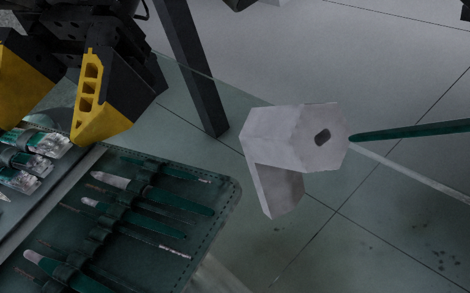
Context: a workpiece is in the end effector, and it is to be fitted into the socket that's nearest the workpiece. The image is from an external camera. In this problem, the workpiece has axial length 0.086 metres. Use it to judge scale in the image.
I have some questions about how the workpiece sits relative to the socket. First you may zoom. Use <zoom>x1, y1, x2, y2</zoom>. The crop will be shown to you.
<zoom>290, 80, 450, 240</zoom>
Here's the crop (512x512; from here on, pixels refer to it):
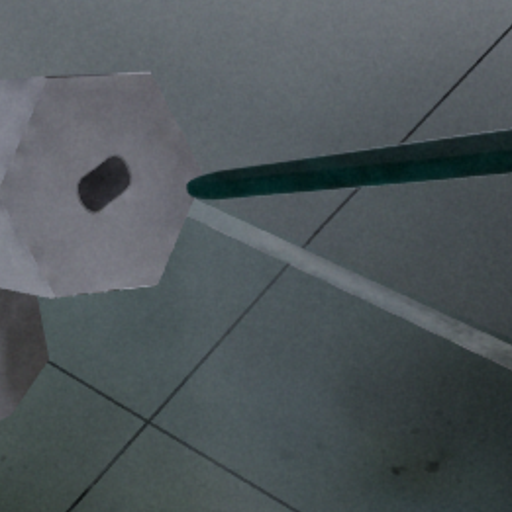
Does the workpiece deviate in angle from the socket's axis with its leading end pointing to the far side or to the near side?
Near side
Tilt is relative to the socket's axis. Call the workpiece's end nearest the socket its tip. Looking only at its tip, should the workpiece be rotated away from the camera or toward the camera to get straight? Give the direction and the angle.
Away from the camera, 13°
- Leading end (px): (192, 188)
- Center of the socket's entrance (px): (104, 183)
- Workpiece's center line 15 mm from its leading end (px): (327, 172)
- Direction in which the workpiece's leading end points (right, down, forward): [-0.60, 0.08, 0.80]
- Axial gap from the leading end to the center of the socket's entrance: 14.6 mm
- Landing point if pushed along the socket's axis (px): (105, 183)
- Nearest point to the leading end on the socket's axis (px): (190, 188)
